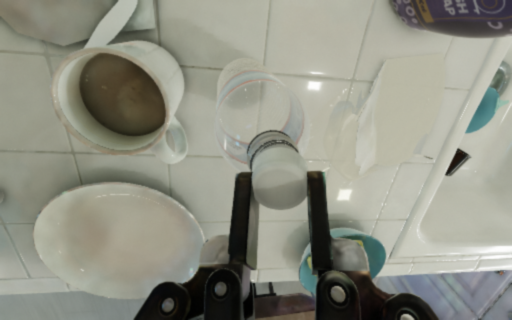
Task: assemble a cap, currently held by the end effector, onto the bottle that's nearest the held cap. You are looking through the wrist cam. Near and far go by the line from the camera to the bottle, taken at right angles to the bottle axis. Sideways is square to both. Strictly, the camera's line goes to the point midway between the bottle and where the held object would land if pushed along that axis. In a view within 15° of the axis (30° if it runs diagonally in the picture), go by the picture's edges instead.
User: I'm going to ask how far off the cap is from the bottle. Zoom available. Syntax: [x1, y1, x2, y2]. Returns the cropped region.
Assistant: [220, 110, 320, 210]
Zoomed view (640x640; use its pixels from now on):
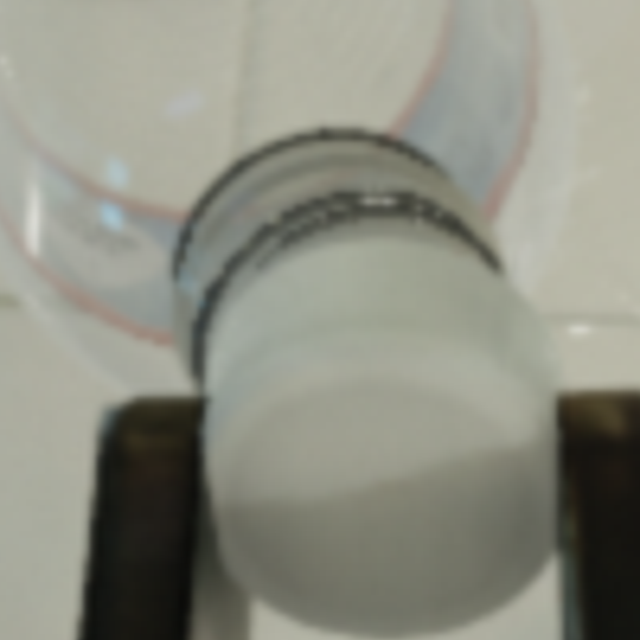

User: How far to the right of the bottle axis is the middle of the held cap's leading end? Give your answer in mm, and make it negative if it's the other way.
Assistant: 0.7

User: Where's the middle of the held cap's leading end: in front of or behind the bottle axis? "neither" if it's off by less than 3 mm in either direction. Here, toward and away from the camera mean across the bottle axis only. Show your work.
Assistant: Leading end at (383, 393), bottle at (366, 375)
Gap along the axis ≈ 5.2 mm
Pushed straight on, it lands at (369, 358)
Its miss has a component of 15.4 px toward the viewer
Scale that way ≈ 11.26 px/mm
Offset = 15.4 / 11.26 = 1.4 mm
=> neither

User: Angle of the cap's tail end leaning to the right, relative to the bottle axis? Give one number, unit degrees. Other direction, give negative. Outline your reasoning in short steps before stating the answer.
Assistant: Leading end at (383, 393)
10 mm back along its center line: (379, 479)
If it were straight, that would be at (414, 470)
The difference has a component of 36.2 px to the left
At about 15.0 px/mm, that's 36.2 / 15.0 = 2.4 mm
Its tail end leans asin(2.4 / 10) = 14° that way, so its leading end points to the right
=> -14
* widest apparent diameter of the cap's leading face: 360 px
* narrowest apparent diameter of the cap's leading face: 293 px
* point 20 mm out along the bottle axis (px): (428, 531)
